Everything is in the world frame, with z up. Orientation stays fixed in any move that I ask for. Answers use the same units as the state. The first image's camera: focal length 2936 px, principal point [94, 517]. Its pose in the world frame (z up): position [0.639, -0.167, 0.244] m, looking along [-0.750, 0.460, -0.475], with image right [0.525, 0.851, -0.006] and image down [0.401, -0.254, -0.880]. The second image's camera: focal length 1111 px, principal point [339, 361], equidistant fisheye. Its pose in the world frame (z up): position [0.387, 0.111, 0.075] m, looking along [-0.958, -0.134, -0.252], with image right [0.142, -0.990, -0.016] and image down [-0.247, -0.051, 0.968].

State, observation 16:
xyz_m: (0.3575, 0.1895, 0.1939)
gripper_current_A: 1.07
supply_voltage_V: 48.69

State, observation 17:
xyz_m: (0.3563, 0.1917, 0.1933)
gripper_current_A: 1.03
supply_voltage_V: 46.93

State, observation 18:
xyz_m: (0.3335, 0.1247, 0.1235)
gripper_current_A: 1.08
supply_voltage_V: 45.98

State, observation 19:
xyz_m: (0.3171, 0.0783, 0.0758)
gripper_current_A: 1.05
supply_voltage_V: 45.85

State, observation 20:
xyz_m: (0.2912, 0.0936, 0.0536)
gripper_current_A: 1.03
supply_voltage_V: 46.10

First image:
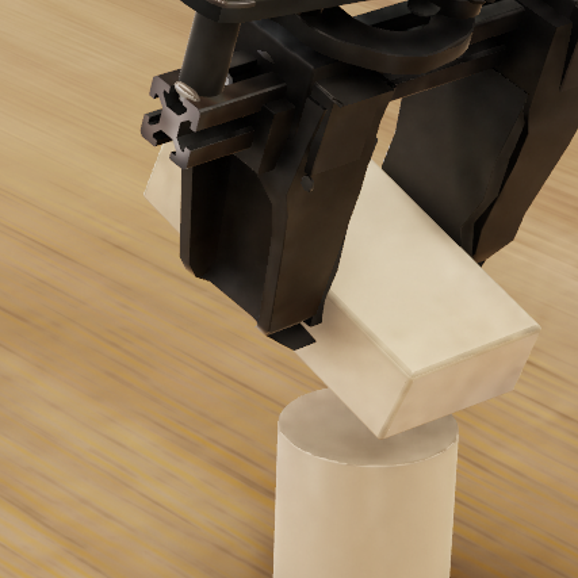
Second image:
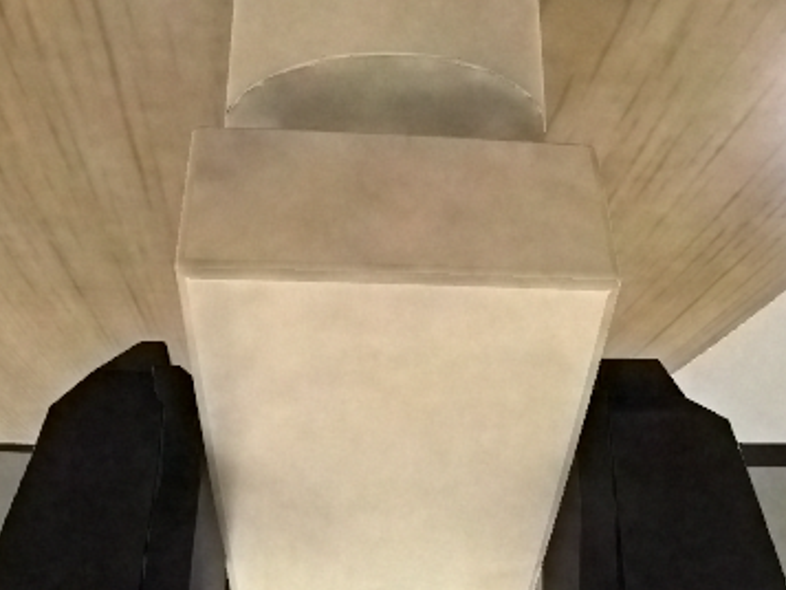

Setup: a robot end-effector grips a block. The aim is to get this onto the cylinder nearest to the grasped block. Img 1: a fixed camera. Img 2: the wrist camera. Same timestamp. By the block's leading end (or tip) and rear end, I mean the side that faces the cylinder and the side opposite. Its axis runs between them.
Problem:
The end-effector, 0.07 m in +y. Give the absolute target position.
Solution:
(0.2912, 0.1636, 0.0536)
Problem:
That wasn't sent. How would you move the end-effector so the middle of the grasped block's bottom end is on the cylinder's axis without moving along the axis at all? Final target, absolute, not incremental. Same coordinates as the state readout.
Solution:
(0.3011, 0.0958, 0.0536)
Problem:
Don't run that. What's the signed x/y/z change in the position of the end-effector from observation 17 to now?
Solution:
(-0.0651, -0.0981, -0.1397)
